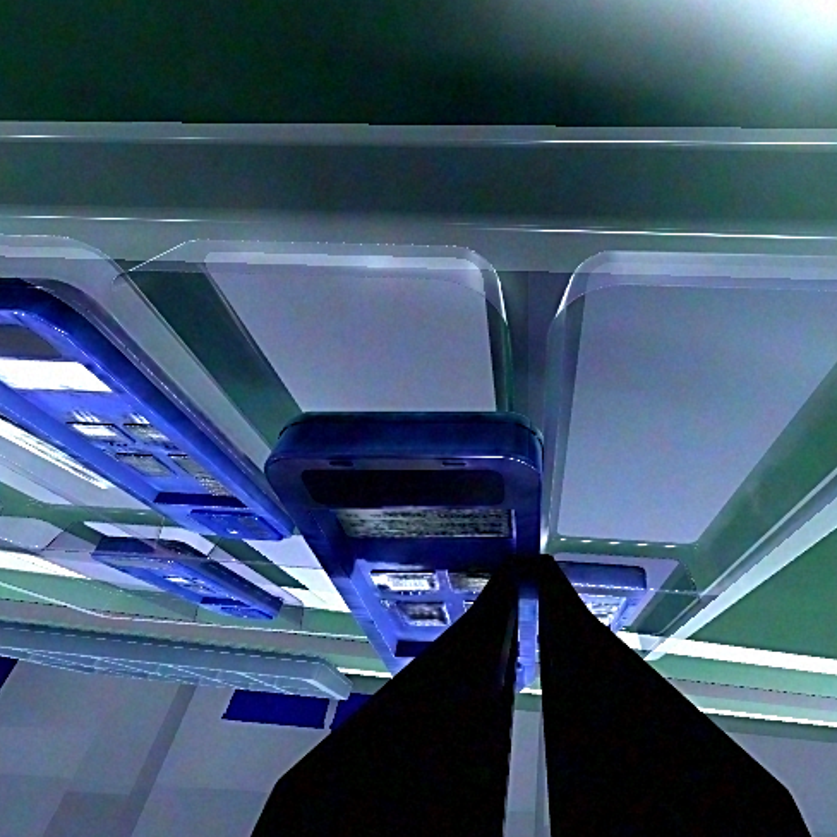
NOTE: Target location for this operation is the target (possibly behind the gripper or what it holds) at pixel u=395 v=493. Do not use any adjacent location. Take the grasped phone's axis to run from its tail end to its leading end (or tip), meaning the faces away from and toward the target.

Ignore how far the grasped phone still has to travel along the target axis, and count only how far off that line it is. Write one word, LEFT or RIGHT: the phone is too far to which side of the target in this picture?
RIGHT

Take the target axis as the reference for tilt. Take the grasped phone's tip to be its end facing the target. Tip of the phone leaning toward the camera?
No

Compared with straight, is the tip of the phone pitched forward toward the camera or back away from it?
The tip is pitched back away from the camera.

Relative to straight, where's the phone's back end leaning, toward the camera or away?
It's leaning toward the camera.
